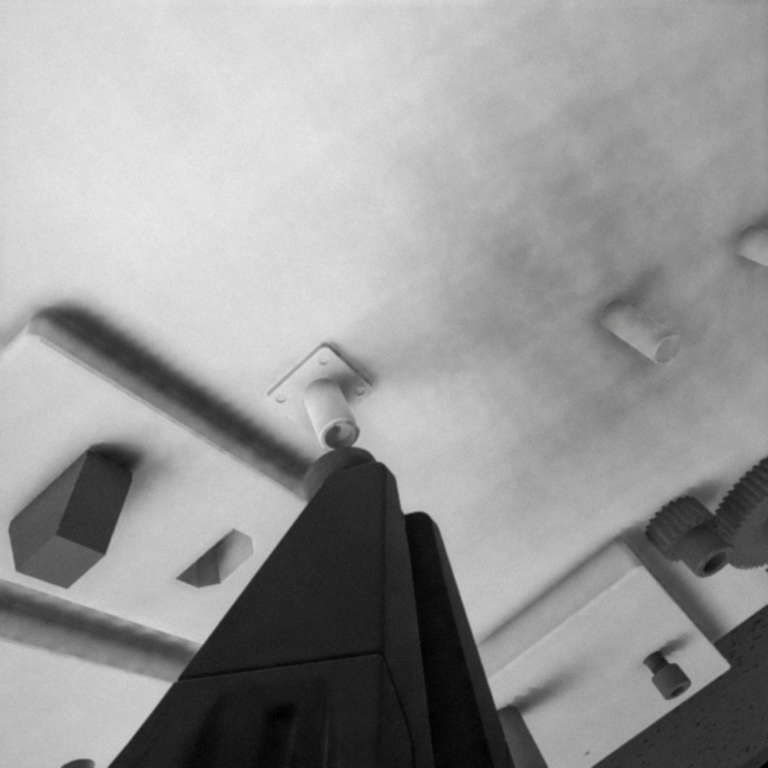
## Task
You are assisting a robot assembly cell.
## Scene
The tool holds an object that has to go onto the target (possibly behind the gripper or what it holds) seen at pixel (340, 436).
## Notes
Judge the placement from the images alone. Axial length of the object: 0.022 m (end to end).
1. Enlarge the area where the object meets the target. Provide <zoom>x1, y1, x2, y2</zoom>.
<zoom>280, 420, 430, 570</zoom>
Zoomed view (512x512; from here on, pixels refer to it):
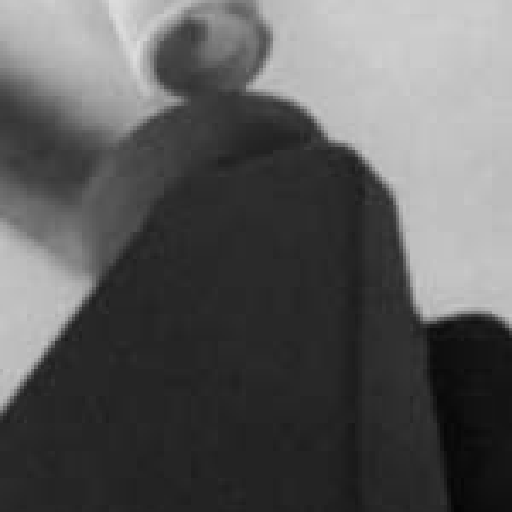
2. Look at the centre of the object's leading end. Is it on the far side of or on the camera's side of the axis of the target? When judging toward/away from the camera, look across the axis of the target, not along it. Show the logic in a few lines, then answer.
Leading end at (205, 194), target at (205, 55)
Gap along the axis ≈ 8.2 mm
Pushed straight on, it lands at (167, 101)
Its miss has a component of 26.7 px away from the camera
Scale that way ≈ 12.99 px/mm
Offset = 26.7 / 12.99 = 2.1 mm
Answer: Far side
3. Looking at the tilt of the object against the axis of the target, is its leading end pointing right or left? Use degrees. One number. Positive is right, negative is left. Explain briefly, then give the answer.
Leading end at (205, 194)
10 mm back along its center line: (267, 319)
If it were straight, that would be at (257, 325)
The difference has a component of 11.4 px right
At about 19.98 px/mm, that's 11.4 / 19.98 = 0.6 mm
Its tail end leans asin(0.6 / 10) = 3° that way, so its leading end points left
Answer: -3
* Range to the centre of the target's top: 11.0 cm
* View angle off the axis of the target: 41°
